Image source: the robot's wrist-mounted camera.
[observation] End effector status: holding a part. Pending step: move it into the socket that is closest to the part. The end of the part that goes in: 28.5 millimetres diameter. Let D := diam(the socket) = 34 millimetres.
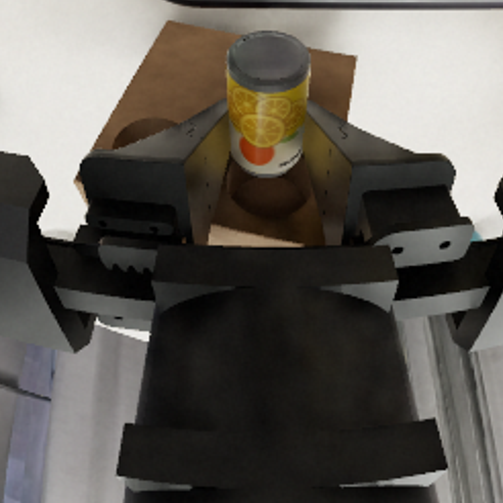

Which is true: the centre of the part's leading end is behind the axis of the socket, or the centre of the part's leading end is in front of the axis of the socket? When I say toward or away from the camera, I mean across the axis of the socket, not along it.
Behind
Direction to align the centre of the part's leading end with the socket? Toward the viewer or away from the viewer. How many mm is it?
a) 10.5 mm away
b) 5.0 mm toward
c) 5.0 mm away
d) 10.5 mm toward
d
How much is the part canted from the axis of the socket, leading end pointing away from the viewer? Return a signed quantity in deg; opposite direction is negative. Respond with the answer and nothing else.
-5
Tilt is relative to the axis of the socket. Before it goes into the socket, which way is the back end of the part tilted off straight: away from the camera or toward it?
The back end is tilted 5° away from the camera.
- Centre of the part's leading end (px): [266, 155]
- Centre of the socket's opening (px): [270, 179]
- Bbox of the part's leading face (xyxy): [235, 133, 295, 179]
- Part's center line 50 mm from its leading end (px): [268, 61]
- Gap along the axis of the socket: 1.6 mm
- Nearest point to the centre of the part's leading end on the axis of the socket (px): [270, 177]
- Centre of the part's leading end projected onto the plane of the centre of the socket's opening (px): [265, 157]
